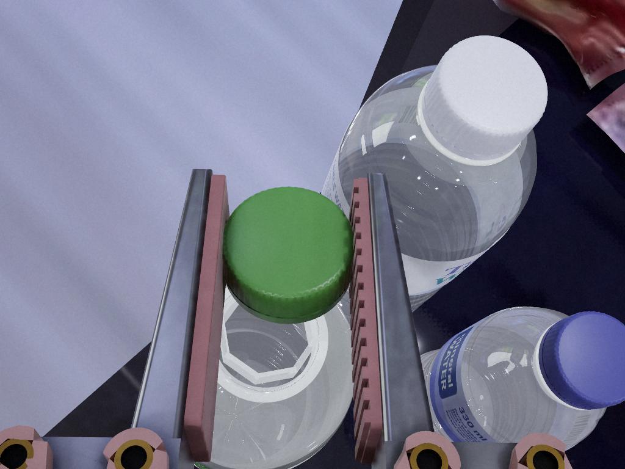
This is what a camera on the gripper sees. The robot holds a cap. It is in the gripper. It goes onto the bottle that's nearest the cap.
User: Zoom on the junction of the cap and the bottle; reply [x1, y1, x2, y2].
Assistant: [40, 80, 420, 460]
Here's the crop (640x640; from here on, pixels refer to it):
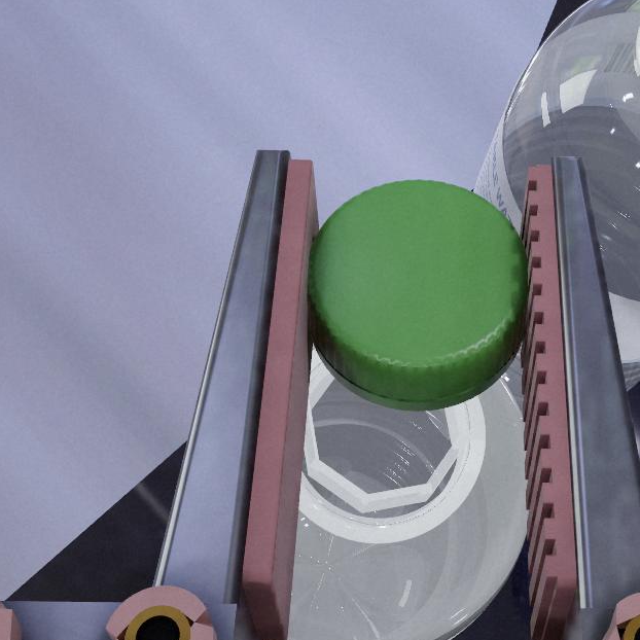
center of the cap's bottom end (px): (417, 312)
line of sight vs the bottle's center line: 12.5°
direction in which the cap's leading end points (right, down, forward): [-0.03, 0.53, 0.85]
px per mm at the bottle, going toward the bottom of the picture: 7.2

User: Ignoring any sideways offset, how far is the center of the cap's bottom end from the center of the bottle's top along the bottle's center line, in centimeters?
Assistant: Hard to tell when looking along the axis: roughly 0.20 to 1.90 cm. A look from the side would help.
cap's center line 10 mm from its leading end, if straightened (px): (426, 289)
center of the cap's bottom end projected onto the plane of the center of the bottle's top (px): (411, 330)

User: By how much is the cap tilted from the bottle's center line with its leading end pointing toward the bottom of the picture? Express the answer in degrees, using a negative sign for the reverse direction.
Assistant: 12.9

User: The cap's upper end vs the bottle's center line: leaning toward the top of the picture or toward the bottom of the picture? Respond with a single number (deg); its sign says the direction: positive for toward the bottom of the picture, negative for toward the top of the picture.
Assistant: -12.9

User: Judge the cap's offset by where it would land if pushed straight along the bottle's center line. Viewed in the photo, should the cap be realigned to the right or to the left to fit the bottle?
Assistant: Left

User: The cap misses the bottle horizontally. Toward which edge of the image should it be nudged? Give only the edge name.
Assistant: left

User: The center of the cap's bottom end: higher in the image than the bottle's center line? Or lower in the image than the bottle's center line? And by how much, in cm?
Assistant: 1.27 cm higher
